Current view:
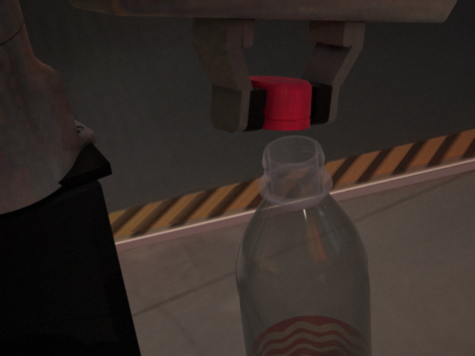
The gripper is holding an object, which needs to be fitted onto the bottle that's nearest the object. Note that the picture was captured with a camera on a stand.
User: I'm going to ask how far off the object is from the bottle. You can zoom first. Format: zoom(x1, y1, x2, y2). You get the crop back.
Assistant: zoom(190, 60, 340, 210)
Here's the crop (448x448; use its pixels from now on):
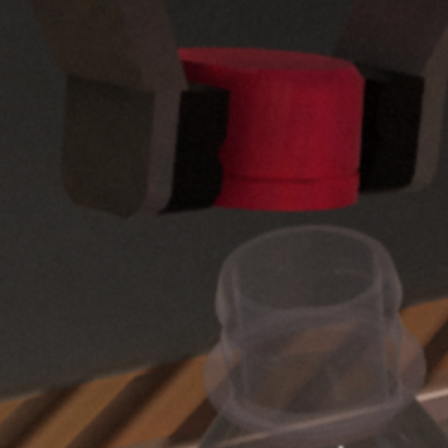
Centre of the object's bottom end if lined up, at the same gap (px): (300, 202)
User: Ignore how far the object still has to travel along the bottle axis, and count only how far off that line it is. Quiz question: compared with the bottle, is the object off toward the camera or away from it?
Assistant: Away from it
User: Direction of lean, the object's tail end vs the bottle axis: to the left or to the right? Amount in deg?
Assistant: Right, 9°
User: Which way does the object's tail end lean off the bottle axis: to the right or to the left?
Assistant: Right
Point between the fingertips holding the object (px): (252, 205)
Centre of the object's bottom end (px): (249, 192)
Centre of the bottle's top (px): (305, 269)
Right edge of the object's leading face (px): (357, 198)
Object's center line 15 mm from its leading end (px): (256, 88)
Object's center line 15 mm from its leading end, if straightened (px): (241, 100)
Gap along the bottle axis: 11.3 mm
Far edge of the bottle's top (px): (301, 224)
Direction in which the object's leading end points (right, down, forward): [-0.06, 0.97, 0.22]
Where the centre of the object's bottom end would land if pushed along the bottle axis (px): (256, 258)
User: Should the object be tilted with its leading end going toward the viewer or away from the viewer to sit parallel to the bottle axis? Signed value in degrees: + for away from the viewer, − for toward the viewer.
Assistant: 21
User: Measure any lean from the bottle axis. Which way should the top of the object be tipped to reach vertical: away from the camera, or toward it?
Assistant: toward
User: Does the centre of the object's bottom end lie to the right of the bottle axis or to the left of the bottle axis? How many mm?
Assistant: Left, 7.1 mm
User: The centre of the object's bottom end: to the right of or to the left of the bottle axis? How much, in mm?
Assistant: Left, 7.1 mm
